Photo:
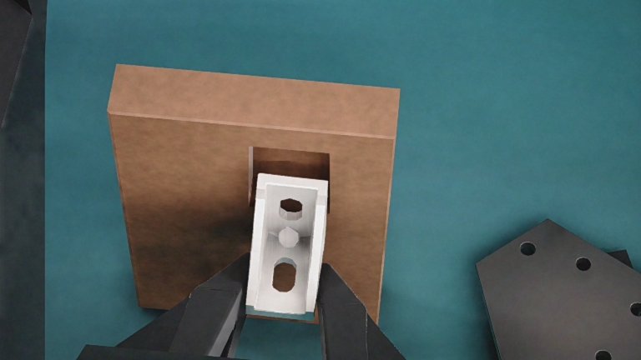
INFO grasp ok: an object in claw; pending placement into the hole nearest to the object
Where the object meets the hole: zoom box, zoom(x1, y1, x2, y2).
zoom(210, 90, 480, 360)
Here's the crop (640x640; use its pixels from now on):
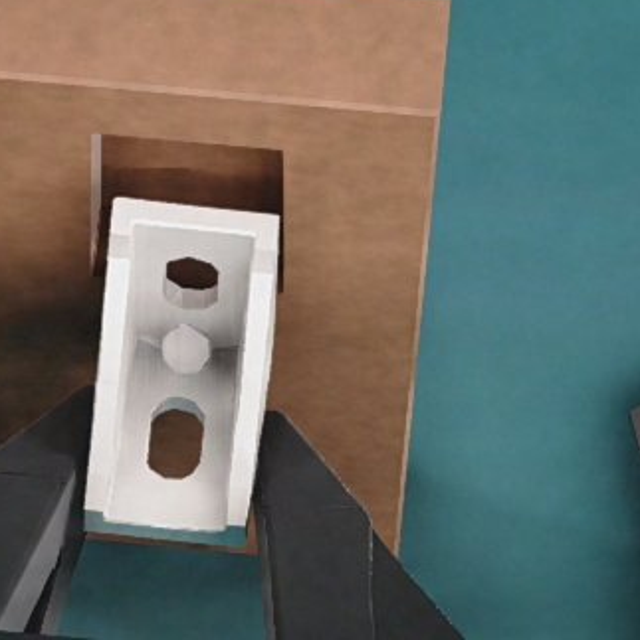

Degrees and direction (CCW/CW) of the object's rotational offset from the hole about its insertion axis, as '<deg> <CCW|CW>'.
2 CW

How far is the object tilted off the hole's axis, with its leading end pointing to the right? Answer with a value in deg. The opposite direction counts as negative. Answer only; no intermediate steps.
0

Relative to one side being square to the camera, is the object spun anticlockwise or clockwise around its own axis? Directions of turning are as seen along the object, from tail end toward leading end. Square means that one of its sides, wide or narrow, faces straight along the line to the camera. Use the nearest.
anticlockwise

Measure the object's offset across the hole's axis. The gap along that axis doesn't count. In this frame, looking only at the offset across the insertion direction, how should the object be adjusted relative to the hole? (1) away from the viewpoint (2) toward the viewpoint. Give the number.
2

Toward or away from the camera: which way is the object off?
Away from the camera

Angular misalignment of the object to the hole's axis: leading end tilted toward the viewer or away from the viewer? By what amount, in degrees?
1 degree away
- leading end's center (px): [192, 272]
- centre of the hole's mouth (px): [187, 215]
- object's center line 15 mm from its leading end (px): [178, 382]

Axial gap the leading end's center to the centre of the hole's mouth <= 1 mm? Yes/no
no
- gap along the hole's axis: 6.0 mm
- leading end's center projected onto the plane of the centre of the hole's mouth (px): [198, 228]
